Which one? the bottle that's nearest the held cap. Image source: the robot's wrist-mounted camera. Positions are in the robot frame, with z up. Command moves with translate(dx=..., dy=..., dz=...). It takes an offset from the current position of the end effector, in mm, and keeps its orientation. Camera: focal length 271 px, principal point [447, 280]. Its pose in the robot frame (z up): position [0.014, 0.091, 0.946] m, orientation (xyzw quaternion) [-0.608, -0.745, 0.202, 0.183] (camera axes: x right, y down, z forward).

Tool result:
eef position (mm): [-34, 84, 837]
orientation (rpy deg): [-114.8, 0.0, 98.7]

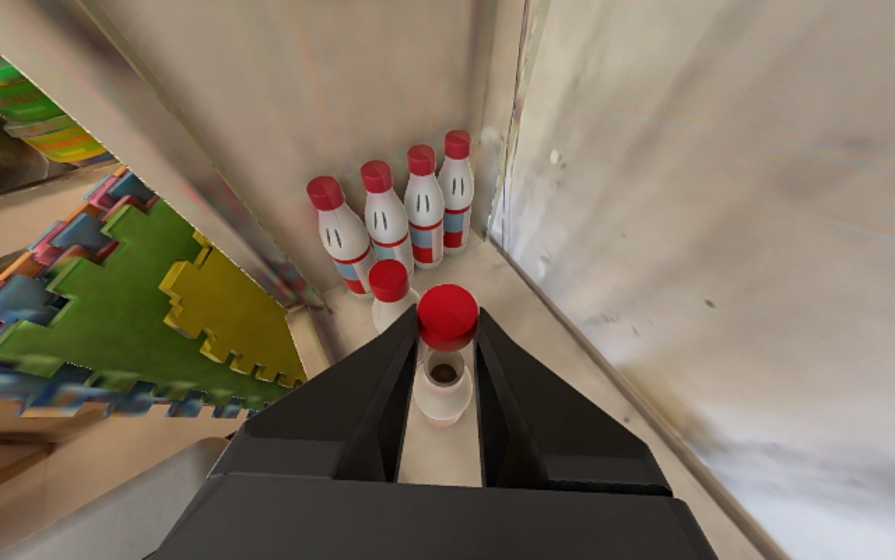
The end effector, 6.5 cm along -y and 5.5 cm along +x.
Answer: translate(dx=55, dy=-65, dz=0)

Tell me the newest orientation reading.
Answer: [-114.8, 0.0, 98.7]
